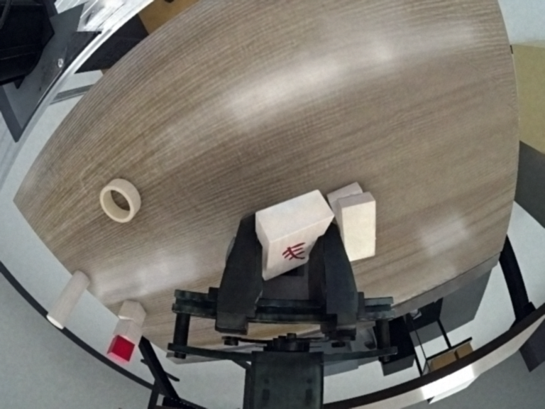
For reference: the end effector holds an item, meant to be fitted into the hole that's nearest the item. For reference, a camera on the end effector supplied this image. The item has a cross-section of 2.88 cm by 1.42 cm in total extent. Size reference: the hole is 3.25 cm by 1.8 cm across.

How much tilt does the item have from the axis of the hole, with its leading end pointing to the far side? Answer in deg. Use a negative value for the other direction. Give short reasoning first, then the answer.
If it were straight, the item would be seen about 19° from end-on
It's seen about 19° from end-on
Its rear end leans 19 - 19 = 0°
Answer: 0
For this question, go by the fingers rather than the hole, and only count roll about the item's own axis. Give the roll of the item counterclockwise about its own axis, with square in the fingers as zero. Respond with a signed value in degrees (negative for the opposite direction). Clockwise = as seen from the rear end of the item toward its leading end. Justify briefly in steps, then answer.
Across its leading end, its midline runs from (259, 270) to (302, 252)
Square in the fingers, that would run from (257, 260) to (304, 262)
So it's rolled about 27° counterclockwise
Answer: 27
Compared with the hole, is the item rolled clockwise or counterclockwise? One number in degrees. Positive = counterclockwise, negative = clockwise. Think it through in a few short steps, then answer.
Across its leading end, its midline runs from (259, 270) to (302, 252)
Matched to the hole, that would run from (257, 260) to (304, 262)
So it's rolled about 28° counterclockwise
Answer: 28
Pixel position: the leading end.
(281, 261)
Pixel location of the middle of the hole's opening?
(278, 261)
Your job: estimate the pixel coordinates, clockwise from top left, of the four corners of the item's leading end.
(255, 260), (297, 243), (307, 262), (264, 281)
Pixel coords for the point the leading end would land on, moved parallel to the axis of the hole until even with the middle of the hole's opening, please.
(281, 262)
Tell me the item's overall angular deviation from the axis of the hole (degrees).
1°
